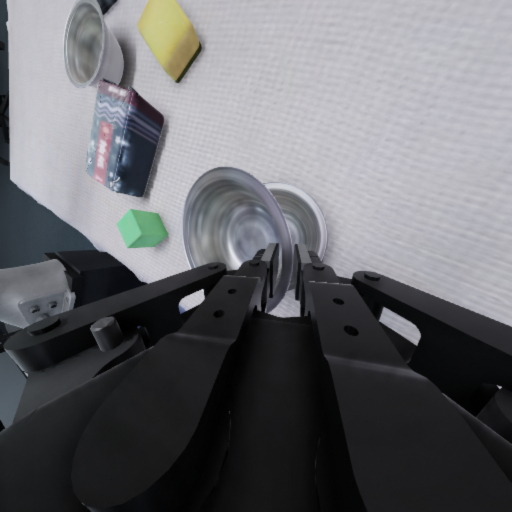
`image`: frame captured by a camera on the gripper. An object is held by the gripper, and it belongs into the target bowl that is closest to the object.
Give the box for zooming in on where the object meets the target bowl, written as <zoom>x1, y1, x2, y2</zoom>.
<zoom>170, 170, 360, 360</zoom>
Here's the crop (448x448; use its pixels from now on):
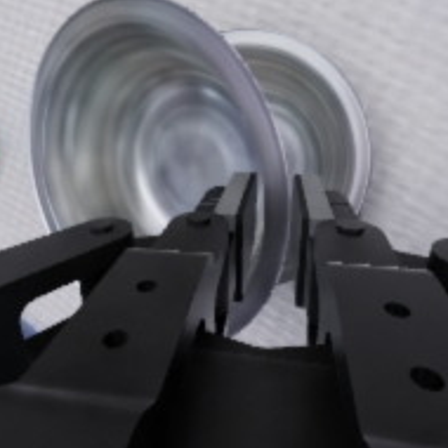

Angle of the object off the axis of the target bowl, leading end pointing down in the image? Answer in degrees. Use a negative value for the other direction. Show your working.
Leading end at [195, 169]
30 mm back along its center line: [152, 181]
If it were straight, that would be at [167, 170]
The difference has a component of 10.8 px down in the image
At about 2.46 px/mm, that's 10.8 / 2.46 = 4.4 mm
Its back end leans asin(4.4 / 30) = 8° that way, so its leading end points up in the image
=> -8

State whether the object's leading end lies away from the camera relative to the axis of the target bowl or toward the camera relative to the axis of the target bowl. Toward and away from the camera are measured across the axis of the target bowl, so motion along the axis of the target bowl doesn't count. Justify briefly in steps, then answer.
Leading end at [195, 169], target bowl at [231, 163]
Gap along the axis ≈ 19.9 mm
Pushed straight in, it lands at [210, 168]
Its miss has a component of 21.2 px away from the camera
Scale that way ≈ 1.82 px/mm
Offset = 21.2 / 1.82 = 11.6 mm
=> away

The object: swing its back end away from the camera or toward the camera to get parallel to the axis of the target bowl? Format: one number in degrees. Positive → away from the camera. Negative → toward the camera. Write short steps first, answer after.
Leading end at [195, 169]
30 mm back along its center line: [152, 181]
If it were straight, that would be at [167, 170]
The difference has a component of 17.5 px away from the camera
At about 2.18 px/mm, that's 17.5 / 2.18 = 8.0 mm
Its back end leans asin(8.0 / 30) = 15° that way, so its leading end points toward the camera
=> -15

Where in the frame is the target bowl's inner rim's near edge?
[355, 159]

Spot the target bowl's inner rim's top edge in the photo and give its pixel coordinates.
[228, 44]

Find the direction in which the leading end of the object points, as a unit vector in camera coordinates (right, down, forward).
[0.59, -0.24, 0.77]

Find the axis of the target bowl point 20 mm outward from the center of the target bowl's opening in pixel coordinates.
[218, 163]

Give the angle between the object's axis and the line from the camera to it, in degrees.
39

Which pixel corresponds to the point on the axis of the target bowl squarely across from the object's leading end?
[218, 163]
